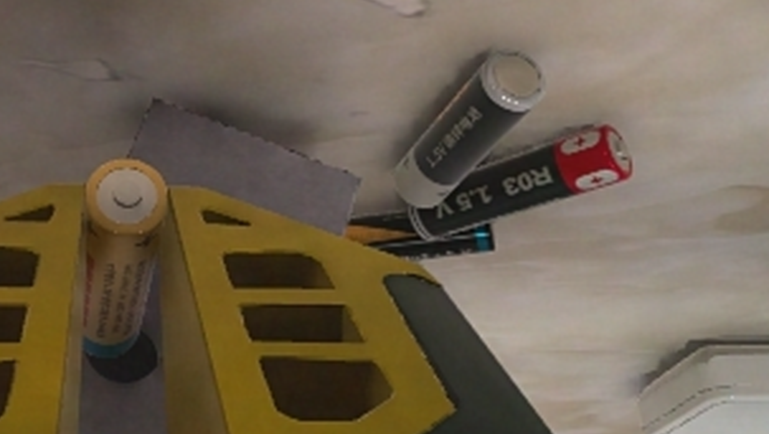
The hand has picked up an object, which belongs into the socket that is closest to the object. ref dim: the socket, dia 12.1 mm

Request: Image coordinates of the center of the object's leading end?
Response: (105, 325)
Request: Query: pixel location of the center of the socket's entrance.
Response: (124, 340)
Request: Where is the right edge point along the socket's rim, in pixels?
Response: (164, 347)
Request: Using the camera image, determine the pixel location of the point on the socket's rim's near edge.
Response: (117, 382)
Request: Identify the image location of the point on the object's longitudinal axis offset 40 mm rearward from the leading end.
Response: (125, 203)
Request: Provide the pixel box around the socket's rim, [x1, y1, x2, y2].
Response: [83, 300, 164, 382]
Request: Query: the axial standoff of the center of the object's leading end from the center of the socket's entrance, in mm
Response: 4 mm
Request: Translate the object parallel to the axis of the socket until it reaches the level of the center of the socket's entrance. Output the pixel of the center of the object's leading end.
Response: (104, 334)
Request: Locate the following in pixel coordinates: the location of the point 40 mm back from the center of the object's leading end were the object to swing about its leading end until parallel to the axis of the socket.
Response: (119, 223)
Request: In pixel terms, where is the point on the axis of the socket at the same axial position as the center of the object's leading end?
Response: (125, 332)
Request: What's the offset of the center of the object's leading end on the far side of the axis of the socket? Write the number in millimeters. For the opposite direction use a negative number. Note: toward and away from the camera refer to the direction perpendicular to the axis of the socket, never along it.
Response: 0
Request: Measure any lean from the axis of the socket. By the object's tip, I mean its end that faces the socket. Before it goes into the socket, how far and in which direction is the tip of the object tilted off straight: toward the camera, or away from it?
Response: 4° toward the camera
